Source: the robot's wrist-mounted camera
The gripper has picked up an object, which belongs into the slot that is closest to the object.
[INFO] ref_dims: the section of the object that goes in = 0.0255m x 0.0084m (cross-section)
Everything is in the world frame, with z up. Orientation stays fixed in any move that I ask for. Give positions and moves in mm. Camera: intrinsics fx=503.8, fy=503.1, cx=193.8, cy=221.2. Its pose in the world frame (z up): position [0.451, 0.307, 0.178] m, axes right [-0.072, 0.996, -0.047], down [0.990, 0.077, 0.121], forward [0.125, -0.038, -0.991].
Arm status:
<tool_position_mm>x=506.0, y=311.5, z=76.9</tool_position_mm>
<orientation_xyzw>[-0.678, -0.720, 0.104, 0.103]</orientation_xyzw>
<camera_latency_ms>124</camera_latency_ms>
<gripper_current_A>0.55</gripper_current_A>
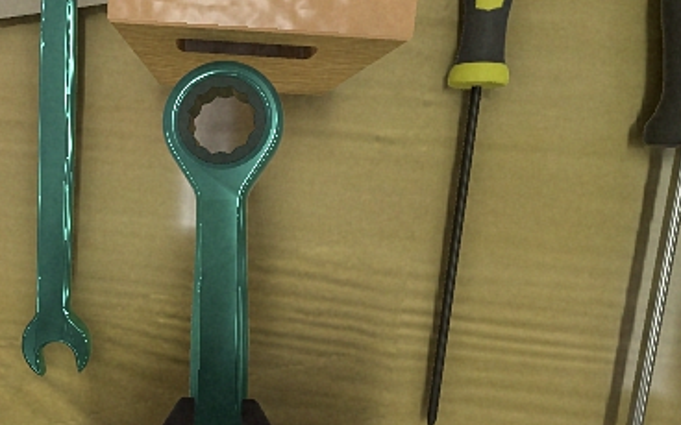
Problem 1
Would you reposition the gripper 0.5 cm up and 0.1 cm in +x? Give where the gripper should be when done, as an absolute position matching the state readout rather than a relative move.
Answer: x=507.0, y=311.5, z=81.9
